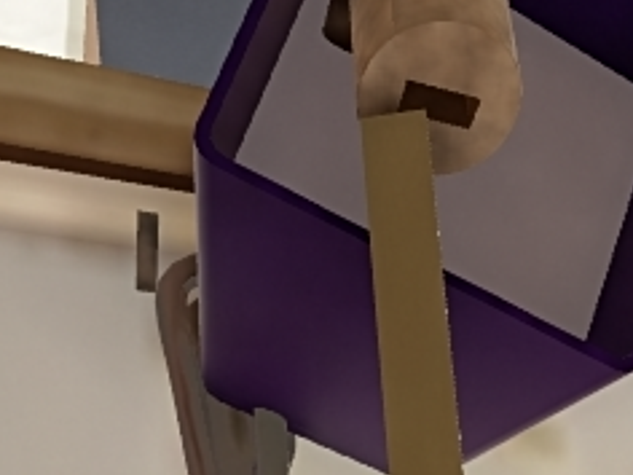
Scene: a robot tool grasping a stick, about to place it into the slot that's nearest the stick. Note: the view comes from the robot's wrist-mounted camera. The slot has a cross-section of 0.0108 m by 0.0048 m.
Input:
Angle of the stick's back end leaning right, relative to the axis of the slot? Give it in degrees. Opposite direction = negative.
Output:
0
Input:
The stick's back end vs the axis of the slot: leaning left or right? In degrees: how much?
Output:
0°
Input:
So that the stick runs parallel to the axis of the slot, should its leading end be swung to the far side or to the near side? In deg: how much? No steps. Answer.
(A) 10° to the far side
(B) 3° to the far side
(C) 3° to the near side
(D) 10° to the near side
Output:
A
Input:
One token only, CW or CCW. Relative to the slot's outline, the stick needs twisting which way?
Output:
CW
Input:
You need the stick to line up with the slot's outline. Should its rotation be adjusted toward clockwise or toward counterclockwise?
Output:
It should be adjusted toward clockwise.
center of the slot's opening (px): (439, 105)
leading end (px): (394, 122)
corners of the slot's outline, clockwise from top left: (406, 79), (481, 98), (469, 129), (397, 111)
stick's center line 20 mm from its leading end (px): (406, 249)
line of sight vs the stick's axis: 47°
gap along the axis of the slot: 2.4 mm
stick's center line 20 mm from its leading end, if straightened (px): (403, 231)
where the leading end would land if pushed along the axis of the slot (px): (393, 110)
